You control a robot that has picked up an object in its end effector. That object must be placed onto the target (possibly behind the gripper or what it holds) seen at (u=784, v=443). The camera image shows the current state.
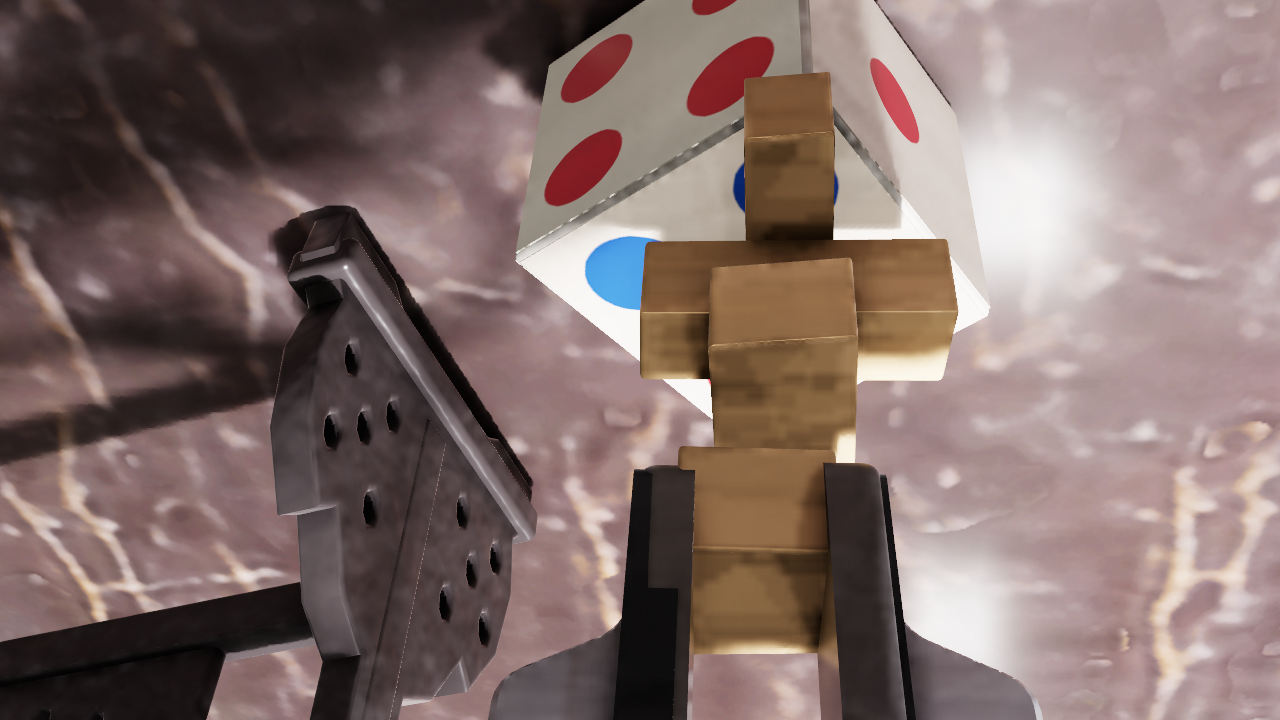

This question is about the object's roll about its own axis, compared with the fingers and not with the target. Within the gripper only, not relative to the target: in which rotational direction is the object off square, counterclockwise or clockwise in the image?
Counterclockwise

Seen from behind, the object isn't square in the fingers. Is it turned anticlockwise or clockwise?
anticlockwise

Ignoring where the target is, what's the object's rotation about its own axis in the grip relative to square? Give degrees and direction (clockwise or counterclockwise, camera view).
3° counterclockwise

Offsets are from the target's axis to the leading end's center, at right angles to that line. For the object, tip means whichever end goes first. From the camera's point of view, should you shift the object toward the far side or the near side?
The far side

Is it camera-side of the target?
Yes.

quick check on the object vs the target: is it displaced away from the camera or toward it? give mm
toward the camera, 5.4 mm

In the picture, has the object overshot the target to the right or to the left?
It has overshot to the left.
